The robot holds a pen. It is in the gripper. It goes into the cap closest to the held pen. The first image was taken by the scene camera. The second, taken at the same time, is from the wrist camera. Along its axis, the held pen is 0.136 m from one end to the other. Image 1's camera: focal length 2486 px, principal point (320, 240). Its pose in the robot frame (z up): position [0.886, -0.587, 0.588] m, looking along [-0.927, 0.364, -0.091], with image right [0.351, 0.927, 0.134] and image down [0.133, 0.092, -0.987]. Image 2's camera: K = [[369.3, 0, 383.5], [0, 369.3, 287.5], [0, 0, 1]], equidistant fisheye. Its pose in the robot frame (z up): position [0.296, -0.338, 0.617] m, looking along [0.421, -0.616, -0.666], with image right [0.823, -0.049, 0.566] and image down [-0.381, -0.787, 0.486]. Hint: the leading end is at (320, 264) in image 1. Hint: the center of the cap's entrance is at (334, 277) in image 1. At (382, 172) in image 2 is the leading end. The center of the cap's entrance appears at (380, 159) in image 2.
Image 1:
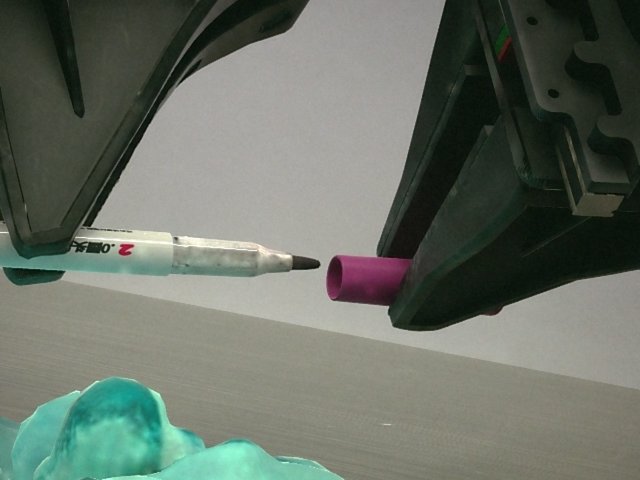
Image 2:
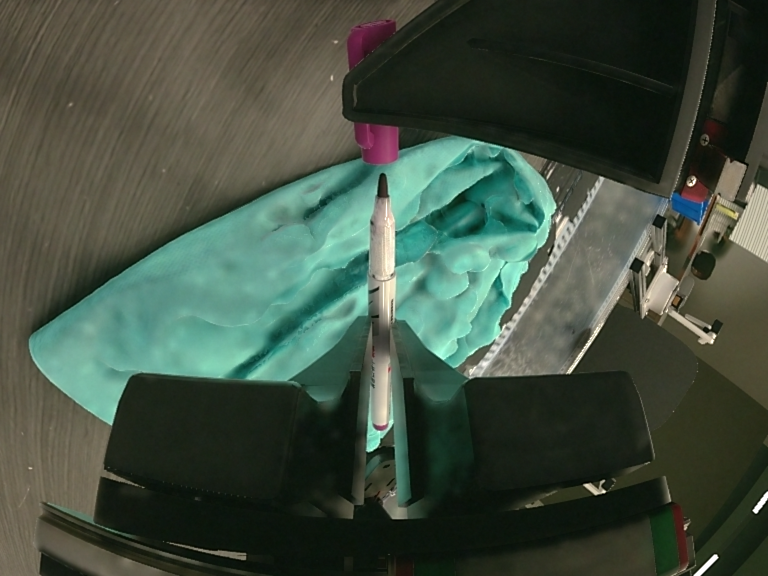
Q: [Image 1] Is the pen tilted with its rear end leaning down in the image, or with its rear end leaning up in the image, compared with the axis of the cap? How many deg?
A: Down, 1°
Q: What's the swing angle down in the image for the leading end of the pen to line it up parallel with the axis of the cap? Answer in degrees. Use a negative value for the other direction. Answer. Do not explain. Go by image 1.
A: 1
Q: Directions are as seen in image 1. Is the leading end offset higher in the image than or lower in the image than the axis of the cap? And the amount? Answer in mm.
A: Higher, 2.8 mm
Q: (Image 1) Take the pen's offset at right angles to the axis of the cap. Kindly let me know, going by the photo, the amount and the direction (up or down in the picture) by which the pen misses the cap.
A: Up, 2.8 mm
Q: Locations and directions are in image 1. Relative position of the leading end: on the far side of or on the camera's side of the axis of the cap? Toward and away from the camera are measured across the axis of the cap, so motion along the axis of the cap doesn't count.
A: Far side
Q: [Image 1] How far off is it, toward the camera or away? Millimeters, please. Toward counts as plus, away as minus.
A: -0.8 mm
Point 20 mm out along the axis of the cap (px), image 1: (253, 271)
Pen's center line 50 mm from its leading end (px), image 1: (109, 251)
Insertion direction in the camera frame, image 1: [0.93, 0.08, 0.36]
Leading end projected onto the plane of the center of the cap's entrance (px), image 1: (334, 265)
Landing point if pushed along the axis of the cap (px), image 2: (382, 162)
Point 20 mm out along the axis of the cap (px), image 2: (383, 217)
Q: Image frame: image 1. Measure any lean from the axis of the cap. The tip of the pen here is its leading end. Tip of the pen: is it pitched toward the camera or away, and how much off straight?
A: Toward, 3°
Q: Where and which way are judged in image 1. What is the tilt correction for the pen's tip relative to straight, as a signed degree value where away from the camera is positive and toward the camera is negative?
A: +3°
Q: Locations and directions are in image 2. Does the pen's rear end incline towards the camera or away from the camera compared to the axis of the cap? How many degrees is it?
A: 0°
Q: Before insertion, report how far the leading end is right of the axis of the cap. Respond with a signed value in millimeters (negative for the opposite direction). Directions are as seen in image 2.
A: 0.5
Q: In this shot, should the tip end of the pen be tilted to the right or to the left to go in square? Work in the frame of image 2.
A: It should be tilted to the left.
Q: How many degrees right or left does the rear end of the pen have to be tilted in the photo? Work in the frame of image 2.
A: 3° right.
